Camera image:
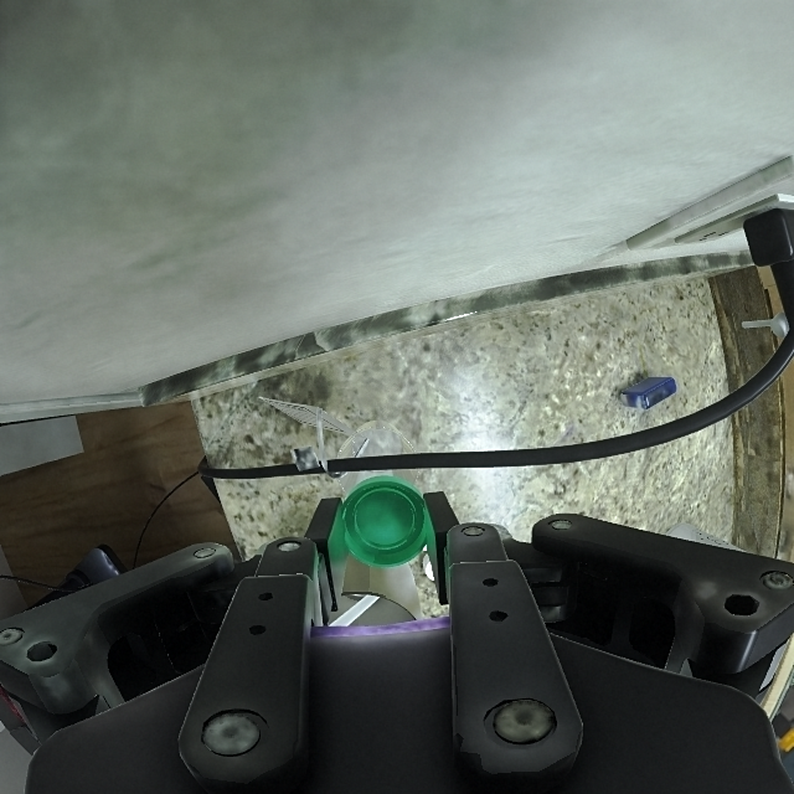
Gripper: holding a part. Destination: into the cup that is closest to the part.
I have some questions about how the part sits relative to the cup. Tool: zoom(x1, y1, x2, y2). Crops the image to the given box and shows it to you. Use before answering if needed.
zoom(210, 320, 500, 610)
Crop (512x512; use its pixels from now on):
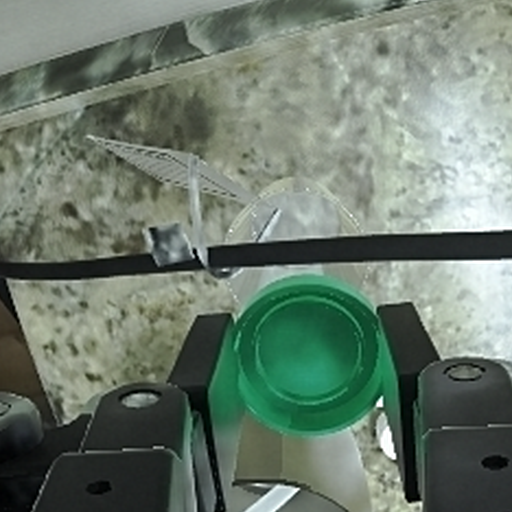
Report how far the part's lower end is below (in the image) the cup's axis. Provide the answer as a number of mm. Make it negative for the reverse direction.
-9.5
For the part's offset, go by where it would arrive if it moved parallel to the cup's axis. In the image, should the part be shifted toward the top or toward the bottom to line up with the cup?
Toward the bottom
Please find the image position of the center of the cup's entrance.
x=295, y=262
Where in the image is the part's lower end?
x=308, y=347
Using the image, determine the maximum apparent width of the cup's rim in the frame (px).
141 px
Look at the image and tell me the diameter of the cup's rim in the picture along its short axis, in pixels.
135 px
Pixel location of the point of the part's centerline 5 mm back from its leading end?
x=308, y=355
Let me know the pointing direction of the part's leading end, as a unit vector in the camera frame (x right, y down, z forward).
[-0.03, -0.02, 1.00]
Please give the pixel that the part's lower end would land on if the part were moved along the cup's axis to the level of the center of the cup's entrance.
x=303, y=236
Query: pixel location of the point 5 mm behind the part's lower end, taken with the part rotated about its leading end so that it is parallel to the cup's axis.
x=308, y=356
